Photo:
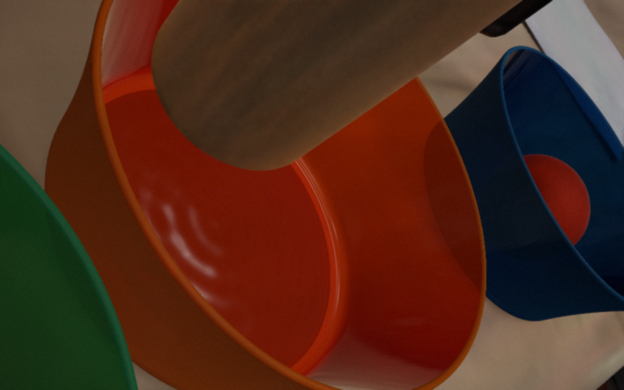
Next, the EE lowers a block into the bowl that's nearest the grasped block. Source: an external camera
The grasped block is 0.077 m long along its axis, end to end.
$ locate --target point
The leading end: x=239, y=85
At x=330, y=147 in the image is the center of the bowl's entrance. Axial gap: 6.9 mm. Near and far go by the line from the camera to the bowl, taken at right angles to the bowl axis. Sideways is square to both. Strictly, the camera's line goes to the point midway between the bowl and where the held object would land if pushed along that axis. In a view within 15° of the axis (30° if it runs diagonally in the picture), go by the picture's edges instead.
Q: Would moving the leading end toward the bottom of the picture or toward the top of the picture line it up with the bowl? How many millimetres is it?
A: Down, 22.9 mm
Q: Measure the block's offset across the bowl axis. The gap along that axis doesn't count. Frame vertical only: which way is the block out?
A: Toward the top
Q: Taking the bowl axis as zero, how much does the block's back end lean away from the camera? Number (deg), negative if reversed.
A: -12
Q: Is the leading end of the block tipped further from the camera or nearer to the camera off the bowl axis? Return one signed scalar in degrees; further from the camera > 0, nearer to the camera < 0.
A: 12
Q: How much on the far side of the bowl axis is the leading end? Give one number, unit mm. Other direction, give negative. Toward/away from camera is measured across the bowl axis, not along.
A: -22.2
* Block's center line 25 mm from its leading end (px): x=304, y=17
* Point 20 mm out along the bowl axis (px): x=391, y=104
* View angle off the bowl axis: 55 degrees
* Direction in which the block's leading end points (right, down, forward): [-0.54, 0.35, 0.77]
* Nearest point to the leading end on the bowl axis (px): x=350, y=133
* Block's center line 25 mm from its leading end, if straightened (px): x=321, y=12
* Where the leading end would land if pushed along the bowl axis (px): x=220, y=102
